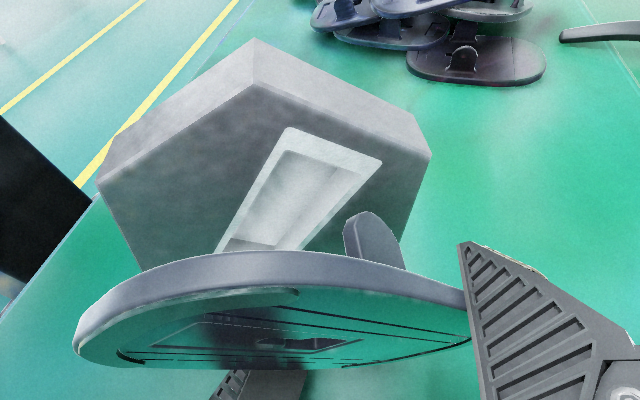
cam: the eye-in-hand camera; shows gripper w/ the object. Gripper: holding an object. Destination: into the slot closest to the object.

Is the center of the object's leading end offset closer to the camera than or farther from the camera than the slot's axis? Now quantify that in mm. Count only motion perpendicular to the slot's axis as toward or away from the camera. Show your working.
Leading end at [298, 252], slot at [279, 224]
Gap along the axis ≈ 14.3 mm
Pushed straight in, it lands at [296, 218]
Its miss has a component of 4.7 px closer to the camera
Scale that way ≈ 1.57 px/mm
Offset = 4.7 / 1.57 = 3.0 mm
=> closer, 3.0 mm

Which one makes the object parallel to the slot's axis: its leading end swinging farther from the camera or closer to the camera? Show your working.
Leading end at [298, 252]
20 mm back along its center line: [303, 313]
If it were straight, that would be at [303, 311]
The difference has a component of 1.9 px farther from the camera
At about 1.18 px/mm, that's 1.9 / 1.18 = 1.6 mm
Its rear end leans asin(1.6 / 20) = 5° that way, so its leading end points closer to the camera
=> farther

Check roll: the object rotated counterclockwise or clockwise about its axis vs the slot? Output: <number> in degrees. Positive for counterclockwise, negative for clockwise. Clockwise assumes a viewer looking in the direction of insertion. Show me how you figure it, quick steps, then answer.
Across its leading end, its midline runs from [288, 249] to [309, 255]
Matched to the slot, that would run from [285, 250] to [311, 254]
So it's rolled about 15° clockwise
=> -15
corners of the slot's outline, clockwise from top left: [285, 148], [362, 174], [275, 270], [215, 261]
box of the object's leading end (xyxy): [233, 206, 383, 284]
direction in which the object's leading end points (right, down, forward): [-0.11, -0.82, 0.56]
